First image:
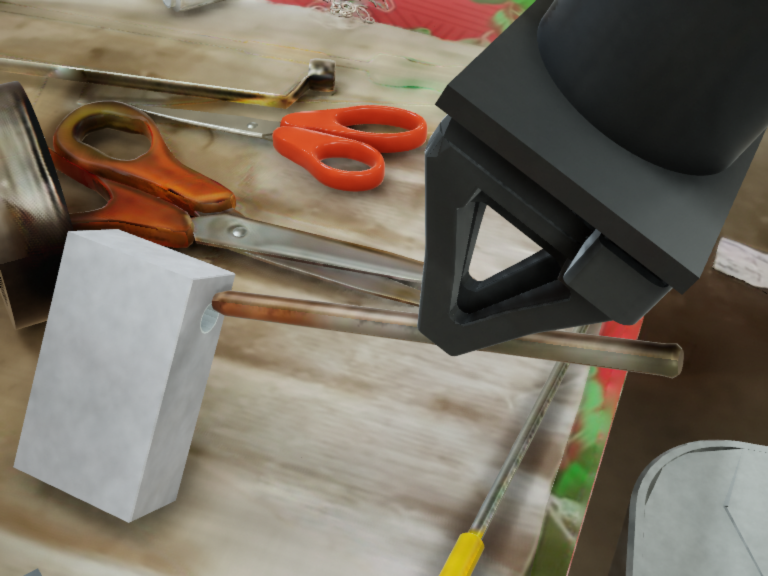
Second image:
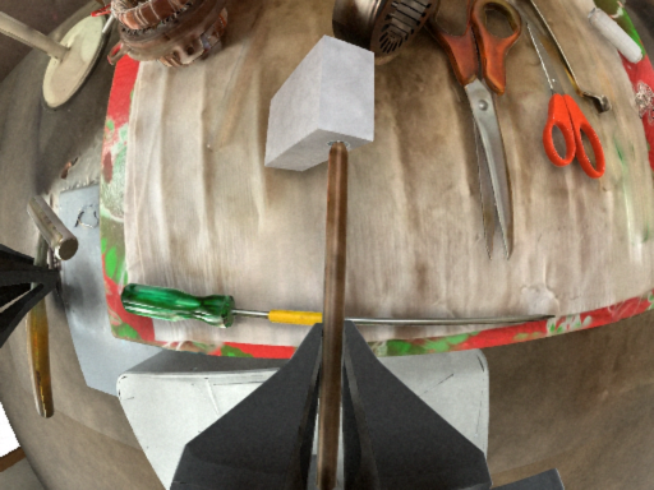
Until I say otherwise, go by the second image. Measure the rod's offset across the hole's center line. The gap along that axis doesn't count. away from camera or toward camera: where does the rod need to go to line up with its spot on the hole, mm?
away from camera, 8 mm

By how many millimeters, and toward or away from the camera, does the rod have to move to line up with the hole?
8 mm away from the camera.

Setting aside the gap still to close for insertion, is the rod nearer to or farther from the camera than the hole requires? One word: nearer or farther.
nearer

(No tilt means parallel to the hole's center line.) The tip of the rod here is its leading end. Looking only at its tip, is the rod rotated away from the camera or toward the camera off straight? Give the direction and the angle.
Away from the camera, 15°

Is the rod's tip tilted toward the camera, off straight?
No.
